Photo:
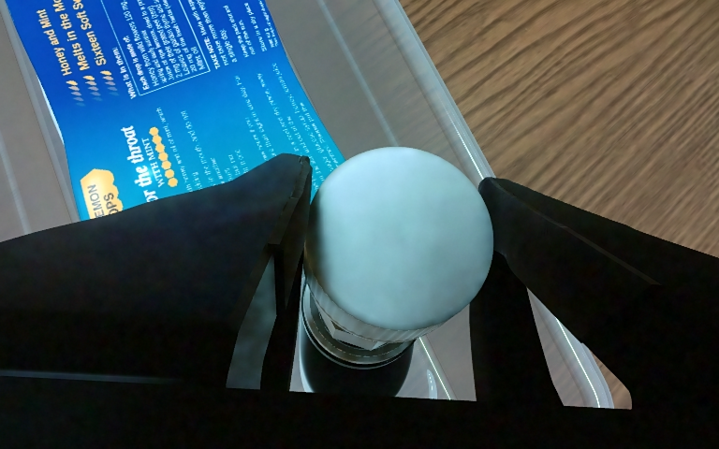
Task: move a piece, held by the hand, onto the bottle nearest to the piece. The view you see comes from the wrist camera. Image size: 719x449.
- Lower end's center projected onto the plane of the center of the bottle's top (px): (370, 294)
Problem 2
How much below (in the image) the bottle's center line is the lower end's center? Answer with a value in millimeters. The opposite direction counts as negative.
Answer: 1.6
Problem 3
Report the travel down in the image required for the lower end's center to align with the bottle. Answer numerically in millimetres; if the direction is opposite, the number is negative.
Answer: -1.6
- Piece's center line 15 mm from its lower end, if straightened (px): (400, 229)
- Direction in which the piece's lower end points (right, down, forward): [-0.08, 0.28, 0.96]
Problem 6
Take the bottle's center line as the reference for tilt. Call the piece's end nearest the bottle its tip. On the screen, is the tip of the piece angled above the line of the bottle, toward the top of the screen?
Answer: Yes
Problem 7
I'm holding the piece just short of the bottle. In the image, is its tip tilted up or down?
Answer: Up
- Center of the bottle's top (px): (371, 287)
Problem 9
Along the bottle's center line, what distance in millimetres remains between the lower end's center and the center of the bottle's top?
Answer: Hard to tell when looking along the axis: roughly 25 to 39 mm. A side view would settle it.
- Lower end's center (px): (388, 256)
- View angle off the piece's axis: 15 degrees
